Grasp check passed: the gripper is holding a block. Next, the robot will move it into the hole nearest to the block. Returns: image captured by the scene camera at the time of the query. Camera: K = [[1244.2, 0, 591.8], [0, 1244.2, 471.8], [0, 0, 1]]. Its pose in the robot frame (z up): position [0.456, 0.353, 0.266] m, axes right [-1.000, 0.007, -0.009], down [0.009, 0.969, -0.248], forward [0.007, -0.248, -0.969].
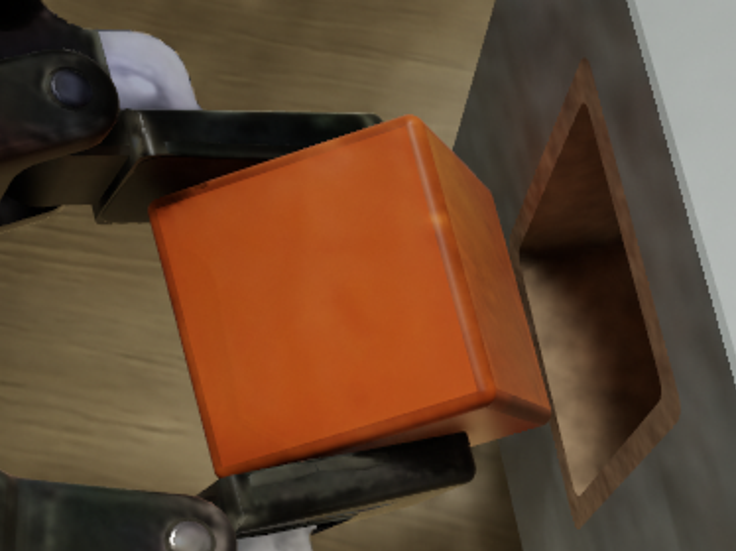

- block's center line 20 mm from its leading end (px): (364, 321)
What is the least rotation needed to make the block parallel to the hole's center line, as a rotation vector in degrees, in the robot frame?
[6, -27, 0]
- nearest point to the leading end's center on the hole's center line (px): (504, 322)
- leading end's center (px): (494, 281)
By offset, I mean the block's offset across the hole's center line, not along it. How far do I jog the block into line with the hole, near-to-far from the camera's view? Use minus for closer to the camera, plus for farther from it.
-2.9 mm
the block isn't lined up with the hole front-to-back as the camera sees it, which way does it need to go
forward, toward the camera
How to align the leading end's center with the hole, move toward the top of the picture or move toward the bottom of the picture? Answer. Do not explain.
down
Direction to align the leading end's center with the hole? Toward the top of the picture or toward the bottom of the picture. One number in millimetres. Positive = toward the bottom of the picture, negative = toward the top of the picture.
5.8
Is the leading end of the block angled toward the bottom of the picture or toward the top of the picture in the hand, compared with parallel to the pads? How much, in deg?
1° down
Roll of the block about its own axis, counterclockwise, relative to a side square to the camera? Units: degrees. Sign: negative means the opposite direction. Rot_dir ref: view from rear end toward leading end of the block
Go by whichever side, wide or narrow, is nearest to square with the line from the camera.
14
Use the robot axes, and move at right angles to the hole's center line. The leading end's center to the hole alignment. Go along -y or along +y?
+y
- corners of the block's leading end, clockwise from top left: (418, 107), (492, 185), (556, 422), (497, 402)
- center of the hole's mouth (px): (580, 313)
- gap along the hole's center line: 11.2 mm
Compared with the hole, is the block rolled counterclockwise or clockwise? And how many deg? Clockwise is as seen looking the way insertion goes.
11° clockwise
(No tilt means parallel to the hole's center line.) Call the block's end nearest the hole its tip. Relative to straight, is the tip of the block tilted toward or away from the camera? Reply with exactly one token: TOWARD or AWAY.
TOWARD
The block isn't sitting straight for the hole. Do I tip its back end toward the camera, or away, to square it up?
Toward
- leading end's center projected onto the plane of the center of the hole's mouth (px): (569, 273)
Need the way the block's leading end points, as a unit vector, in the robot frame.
[-0.96, -0.22, 0.20]
